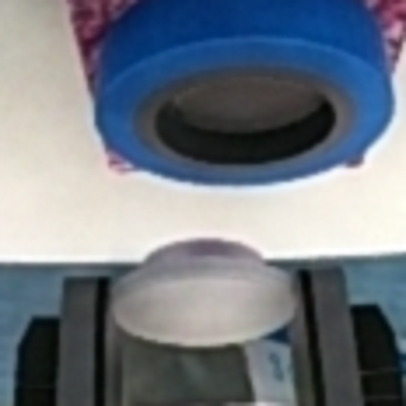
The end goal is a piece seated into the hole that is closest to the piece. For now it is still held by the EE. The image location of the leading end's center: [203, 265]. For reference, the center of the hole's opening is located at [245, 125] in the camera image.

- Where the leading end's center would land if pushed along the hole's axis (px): [200, 138]

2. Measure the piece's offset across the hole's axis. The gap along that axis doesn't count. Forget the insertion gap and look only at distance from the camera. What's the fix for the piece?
Move it toward the camera.
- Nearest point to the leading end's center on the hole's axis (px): [252, 256]
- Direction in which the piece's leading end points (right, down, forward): [-0.07, -0.80, 0.60]
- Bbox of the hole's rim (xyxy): [154, 77, 336, 165]
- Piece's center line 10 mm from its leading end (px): [205, 324]

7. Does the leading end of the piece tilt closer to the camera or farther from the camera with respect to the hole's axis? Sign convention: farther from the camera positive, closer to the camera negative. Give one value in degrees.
5.8

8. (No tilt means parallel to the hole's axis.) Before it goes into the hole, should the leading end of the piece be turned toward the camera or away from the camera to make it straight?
toward
